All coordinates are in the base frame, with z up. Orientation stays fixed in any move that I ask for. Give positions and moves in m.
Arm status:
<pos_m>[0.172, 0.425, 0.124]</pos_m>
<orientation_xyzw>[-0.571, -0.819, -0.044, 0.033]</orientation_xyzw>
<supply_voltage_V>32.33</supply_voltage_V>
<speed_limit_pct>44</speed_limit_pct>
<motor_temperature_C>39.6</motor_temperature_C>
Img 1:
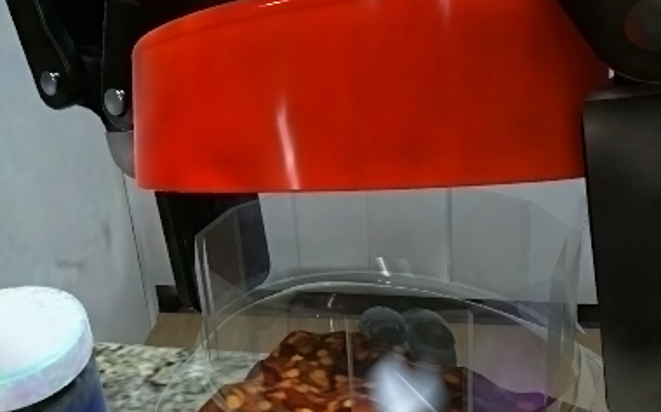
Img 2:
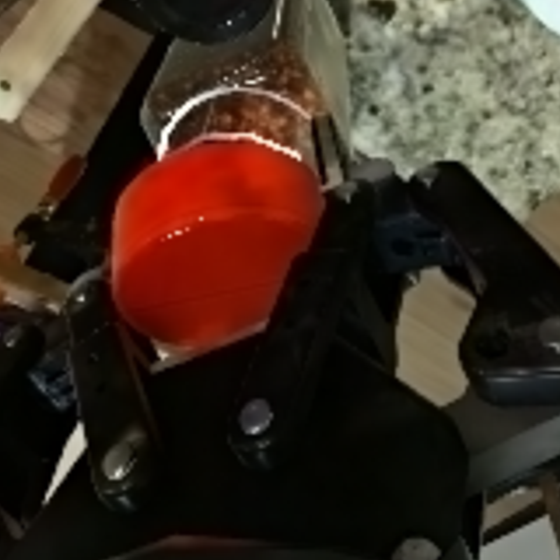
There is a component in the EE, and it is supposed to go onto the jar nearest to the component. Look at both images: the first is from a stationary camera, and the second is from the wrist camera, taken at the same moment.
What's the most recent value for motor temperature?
39.6 C
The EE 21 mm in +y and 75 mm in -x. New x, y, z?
[0.097, 0.446, 0.124]
